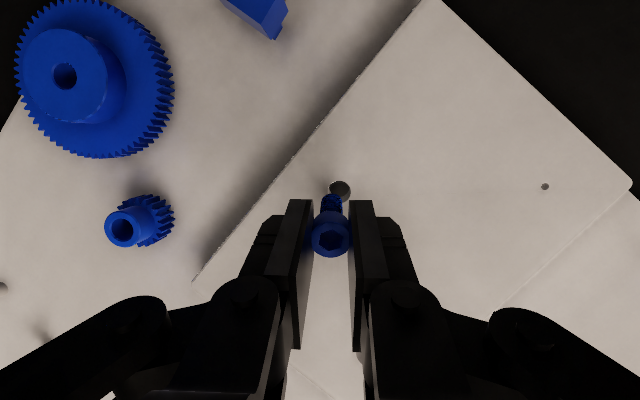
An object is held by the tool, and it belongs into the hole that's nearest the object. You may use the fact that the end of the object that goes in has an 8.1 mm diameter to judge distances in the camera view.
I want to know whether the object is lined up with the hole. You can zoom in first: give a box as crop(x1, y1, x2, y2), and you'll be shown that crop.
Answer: crop(290, 160, 390, 260)
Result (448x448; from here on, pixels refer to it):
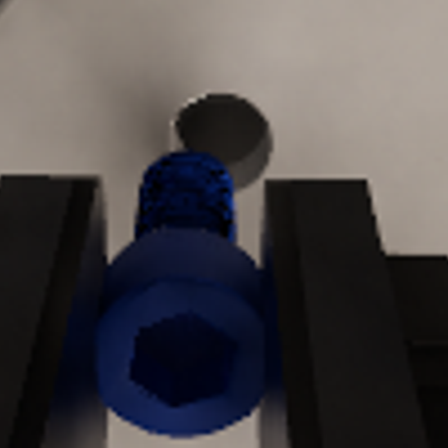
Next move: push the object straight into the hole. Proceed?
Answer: Not yet. Tilt the object's rear end 12.5° up in the image, pivoting on its leading end. Move the object 2.8 mm right and 3.3 mm up in the image. Then push it straight in.
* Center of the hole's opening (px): (220, 143)
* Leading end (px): (186, 191)
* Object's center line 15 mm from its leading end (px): (183, 272)
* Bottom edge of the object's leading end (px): (186, 234)
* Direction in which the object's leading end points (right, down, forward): [0.05, -0.40, 0.92]
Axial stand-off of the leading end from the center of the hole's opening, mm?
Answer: Can't tell exactly from nearly end-on: about 1 to 14 mm. A side view would help.
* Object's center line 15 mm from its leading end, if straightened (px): (181, 231)
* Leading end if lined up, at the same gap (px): (219, 154)
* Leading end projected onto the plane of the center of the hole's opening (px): (188, 178)
